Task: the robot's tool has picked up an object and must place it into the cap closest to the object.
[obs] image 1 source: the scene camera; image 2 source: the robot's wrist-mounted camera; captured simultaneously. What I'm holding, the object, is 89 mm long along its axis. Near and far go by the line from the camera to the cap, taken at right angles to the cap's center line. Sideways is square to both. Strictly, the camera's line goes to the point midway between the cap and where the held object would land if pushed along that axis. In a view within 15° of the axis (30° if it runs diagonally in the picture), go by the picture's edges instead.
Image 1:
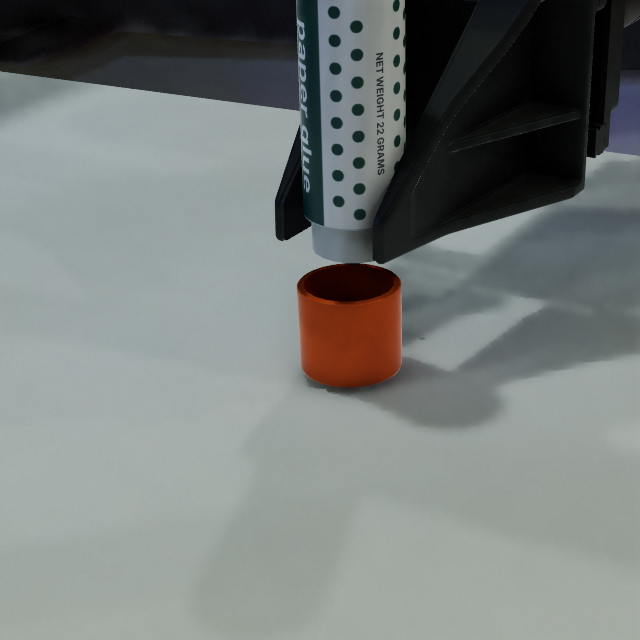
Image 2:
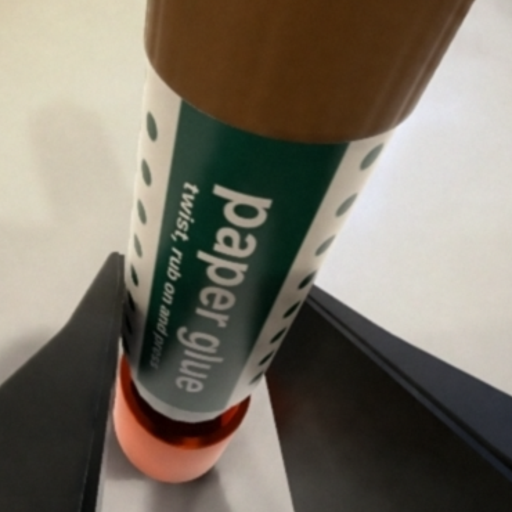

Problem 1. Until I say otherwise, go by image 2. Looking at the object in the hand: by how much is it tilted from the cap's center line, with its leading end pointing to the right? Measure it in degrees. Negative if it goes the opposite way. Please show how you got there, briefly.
Leading end at [187, 357]
50 mm back along its center line: [237, 188]
If it were straight, that would be at [244, 192]
The difference has a component of 7.7 px to the left
At about 7.65 px/mm, that's 7.7 / 7.65 = 1.0 mm
Its top leans asin(1.0 / 50) = 1° that way, so its leading end points to the right
Final answer: 1
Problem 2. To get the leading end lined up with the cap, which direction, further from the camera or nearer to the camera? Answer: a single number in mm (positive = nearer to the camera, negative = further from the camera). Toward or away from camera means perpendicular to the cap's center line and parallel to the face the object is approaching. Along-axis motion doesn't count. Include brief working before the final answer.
Image 2: leading end at [187, 357], cap at [186, 372]
Image 1: leading end at [355, 245], cap at [348, 283]
Let g be the gap along the axis, d the offset away from image 2's camera, and s the offset to the right in image 2
s ≈ -0.8 mm
In image 2 it looks 2.6 mm out along the axis: 0.41 g + 0.91 d + 0.01 s = 2.6
In image 1 it looks 10.1 mm out along the axis: 0.92 g - 0.23 d + 0.33 s = 10.1
Solving: g = 10.8 mm, d = -2.0 mm
Final answer: -2.0
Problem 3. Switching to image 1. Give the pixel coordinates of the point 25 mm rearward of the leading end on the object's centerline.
[353, 158]
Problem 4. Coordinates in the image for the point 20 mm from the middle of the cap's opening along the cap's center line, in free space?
[346, 214]
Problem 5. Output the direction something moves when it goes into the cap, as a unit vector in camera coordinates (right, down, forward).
[0.04, 0.91, 0.42]
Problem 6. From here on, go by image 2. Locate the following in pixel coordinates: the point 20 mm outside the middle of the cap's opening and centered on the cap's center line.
[202, 328]
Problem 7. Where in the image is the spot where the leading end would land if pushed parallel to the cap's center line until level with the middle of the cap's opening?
[179, 379]
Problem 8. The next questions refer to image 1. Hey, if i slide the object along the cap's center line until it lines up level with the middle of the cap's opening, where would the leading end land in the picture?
[356, 282]
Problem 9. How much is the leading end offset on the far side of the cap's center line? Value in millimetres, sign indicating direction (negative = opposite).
0.5
